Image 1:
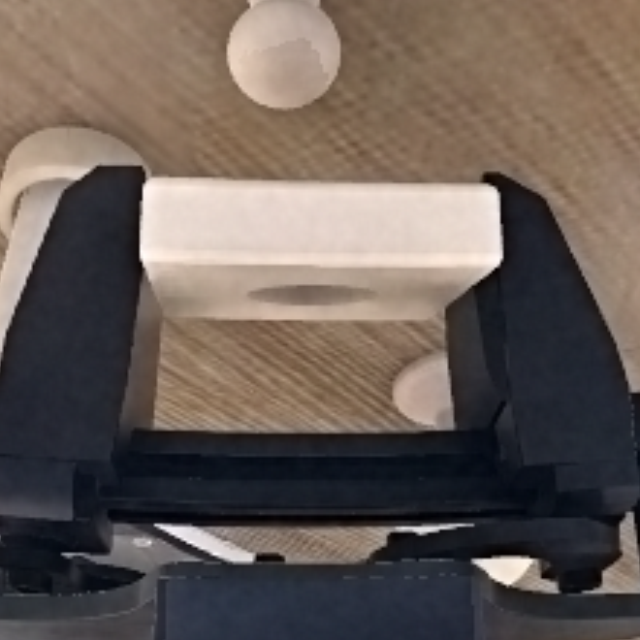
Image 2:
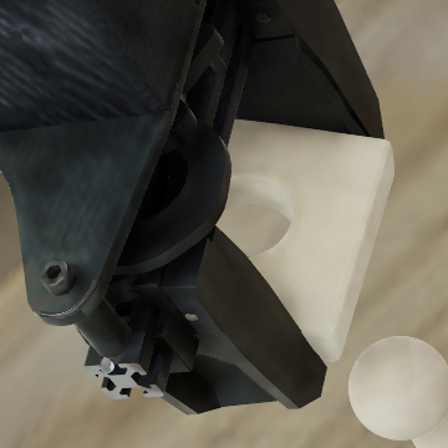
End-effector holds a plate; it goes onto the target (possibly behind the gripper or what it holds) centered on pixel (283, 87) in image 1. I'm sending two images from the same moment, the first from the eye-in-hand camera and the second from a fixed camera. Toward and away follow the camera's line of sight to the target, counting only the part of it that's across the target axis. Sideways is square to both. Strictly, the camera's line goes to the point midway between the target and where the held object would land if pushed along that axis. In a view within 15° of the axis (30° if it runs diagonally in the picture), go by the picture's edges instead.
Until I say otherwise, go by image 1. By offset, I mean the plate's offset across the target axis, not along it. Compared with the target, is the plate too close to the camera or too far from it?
Too close
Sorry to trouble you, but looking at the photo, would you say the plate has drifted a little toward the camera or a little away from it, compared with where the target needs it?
toward
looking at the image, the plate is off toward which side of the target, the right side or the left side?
the right side
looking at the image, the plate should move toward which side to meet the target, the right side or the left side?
the left side
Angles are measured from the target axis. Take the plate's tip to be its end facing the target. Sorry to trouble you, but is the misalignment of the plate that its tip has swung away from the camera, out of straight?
No
